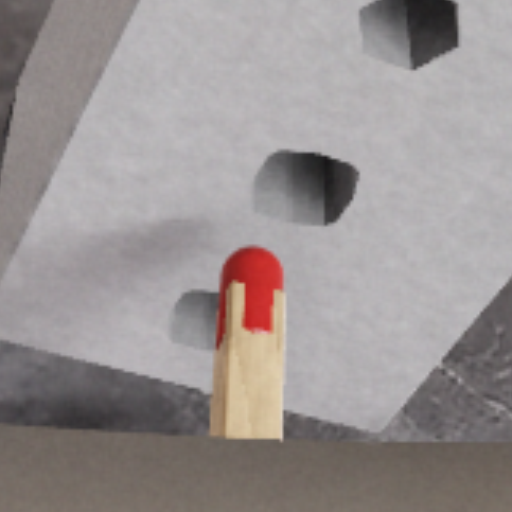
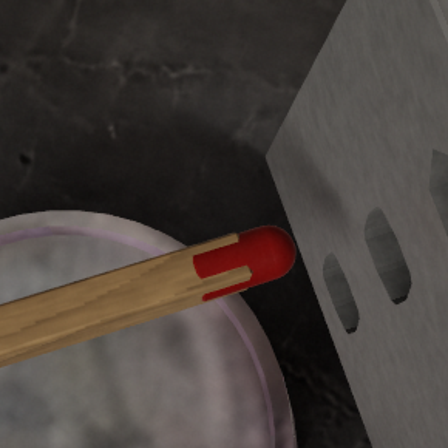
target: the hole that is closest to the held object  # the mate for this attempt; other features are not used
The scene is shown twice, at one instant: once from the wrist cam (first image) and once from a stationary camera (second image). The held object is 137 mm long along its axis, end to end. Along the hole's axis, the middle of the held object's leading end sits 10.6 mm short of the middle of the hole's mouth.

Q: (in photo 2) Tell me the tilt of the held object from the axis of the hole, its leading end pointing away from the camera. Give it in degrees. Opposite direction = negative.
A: -1
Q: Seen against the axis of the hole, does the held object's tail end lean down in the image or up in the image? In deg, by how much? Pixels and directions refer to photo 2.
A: up, 1°
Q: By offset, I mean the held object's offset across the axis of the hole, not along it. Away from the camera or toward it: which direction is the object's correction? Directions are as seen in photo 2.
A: Toward the camera.
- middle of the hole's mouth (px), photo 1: (303, 189)
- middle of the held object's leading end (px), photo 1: (253, 253)
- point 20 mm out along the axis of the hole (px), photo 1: (305, 319)
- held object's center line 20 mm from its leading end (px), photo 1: (246, 397)
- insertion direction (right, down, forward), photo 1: [-0.06, -0.70, 0.71]
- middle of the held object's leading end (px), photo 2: (294, 244)
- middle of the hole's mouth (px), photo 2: (386, 256)
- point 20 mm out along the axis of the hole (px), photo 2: (243, 303)
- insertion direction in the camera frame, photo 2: [0.94, -0.29, 0.19]
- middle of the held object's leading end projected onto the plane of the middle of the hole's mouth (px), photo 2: (367, 220)
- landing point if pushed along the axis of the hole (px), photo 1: (254, 186)
